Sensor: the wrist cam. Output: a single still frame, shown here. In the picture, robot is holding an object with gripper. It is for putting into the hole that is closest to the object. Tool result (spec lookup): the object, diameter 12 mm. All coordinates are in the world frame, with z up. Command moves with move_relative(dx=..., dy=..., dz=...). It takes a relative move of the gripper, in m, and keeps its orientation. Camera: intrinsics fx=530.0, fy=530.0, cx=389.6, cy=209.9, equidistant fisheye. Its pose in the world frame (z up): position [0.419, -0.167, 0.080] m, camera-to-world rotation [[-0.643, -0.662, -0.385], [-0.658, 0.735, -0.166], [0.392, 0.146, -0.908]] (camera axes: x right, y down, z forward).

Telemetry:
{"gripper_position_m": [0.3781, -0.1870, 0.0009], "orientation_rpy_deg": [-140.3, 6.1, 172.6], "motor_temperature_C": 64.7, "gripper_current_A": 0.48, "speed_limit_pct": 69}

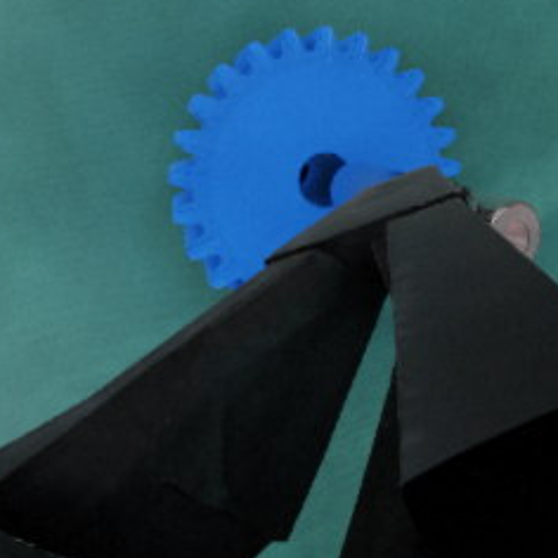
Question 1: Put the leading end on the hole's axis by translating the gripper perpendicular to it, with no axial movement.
move_relative(dx=-0.0001, dy=0.0002, dz=0.0000)
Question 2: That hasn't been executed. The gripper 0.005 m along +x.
move_relative(dx=0.0050, dy=0.0000, dz=0.0000)
